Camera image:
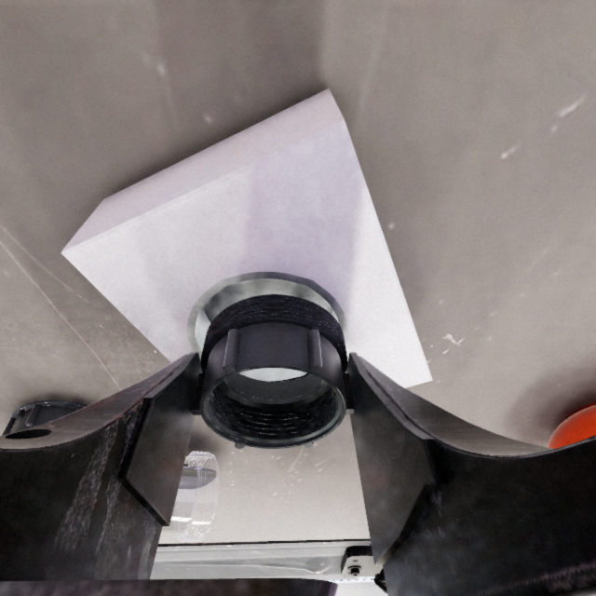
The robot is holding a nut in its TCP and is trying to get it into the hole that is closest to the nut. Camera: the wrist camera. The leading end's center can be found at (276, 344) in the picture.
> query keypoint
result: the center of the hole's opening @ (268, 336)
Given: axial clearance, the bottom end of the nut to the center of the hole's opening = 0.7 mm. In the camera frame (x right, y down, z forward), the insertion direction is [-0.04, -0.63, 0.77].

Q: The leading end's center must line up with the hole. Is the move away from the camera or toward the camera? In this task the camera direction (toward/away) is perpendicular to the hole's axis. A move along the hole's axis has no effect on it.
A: Toward

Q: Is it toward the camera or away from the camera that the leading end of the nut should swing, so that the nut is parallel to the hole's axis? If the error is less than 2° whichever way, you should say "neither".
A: neither
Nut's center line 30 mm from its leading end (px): (274, 407)
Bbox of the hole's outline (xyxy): [194, 278, 340, 381]
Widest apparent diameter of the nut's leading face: 136 px
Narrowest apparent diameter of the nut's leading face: 93 px
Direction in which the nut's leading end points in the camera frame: [-0.02, -0.65, 0.76]
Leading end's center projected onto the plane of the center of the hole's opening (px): (276, 343)
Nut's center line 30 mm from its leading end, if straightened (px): (276, 406)
